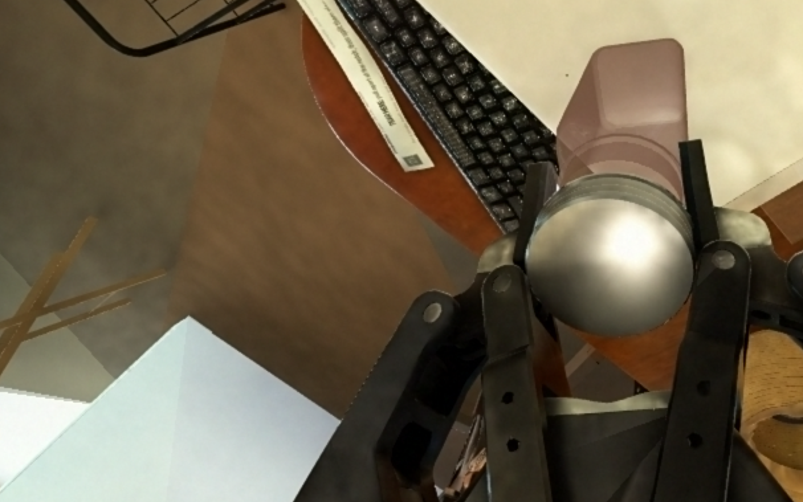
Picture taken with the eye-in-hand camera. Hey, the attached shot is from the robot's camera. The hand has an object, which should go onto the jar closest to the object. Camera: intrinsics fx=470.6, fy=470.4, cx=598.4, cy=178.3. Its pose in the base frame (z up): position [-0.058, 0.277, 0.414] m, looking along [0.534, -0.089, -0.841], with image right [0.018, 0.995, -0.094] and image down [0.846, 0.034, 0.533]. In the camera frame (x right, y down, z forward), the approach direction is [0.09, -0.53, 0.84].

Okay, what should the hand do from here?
Tilt the object's rear end 7° away from the viewer, pivoting on its leading end. Move the object 1.7 mm toward the viewer. Then slide it straight on.
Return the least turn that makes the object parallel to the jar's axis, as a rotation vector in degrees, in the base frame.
[0, 7, 0]
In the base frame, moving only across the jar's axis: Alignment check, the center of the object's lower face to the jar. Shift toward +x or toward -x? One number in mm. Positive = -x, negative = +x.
1.7
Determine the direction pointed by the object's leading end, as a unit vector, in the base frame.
[0.12, 0.00, -0.99]
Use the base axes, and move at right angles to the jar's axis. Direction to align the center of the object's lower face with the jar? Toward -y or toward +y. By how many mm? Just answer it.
0.1 mm +y
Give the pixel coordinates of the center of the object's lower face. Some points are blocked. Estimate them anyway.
(614, 246)
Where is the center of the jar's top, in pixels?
(616, 217)
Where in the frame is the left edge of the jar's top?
(551, 210)
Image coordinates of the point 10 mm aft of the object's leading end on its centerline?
(611, 269)
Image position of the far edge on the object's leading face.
(607, 310)
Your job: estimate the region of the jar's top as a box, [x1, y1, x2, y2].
[552, 160, 682, 265]
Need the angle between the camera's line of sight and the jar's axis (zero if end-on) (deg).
37
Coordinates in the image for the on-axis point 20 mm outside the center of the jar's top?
(611, 265)
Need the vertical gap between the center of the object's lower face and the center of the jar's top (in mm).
10.6
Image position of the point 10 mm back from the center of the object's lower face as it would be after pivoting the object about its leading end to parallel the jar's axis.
(611, 272)
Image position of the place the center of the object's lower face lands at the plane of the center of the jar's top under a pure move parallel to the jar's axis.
(616, 222)
